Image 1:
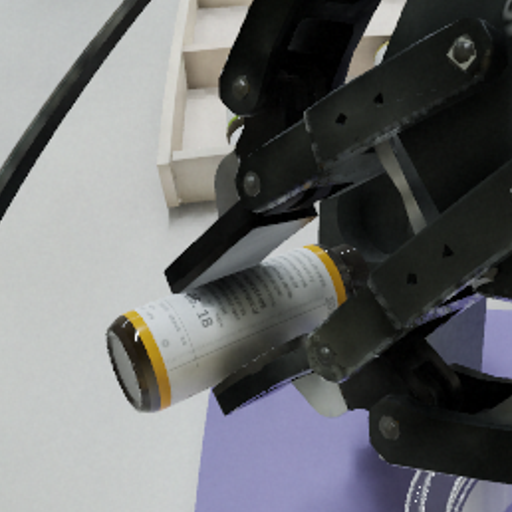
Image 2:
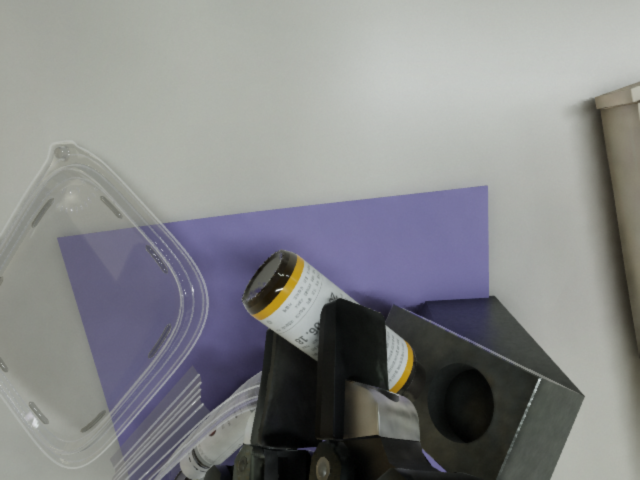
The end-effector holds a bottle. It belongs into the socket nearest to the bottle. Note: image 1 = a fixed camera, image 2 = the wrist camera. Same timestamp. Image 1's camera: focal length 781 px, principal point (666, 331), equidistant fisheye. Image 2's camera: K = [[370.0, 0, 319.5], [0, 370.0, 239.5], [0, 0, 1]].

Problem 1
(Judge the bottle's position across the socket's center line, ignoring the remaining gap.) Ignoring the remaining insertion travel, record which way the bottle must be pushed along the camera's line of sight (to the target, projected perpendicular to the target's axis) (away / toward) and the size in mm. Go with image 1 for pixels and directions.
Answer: Toward, 2.2 mm
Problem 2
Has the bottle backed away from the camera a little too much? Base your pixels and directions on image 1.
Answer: Yes
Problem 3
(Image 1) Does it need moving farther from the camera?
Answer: No.
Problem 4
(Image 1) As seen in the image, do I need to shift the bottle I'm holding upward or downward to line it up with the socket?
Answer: upward
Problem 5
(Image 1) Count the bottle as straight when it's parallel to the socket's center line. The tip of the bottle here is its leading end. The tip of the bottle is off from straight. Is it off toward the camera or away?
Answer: toward
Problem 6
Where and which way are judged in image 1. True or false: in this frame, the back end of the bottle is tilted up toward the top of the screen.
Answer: False
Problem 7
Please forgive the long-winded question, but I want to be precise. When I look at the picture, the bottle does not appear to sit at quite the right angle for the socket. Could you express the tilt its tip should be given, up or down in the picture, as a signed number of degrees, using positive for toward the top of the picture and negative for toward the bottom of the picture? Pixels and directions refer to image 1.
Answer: -5°
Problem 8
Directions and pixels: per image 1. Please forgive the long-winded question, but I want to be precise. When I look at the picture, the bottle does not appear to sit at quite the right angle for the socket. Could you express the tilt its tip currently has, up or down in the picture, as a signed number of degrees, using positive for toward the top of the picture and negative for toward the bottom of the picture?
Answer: +5°
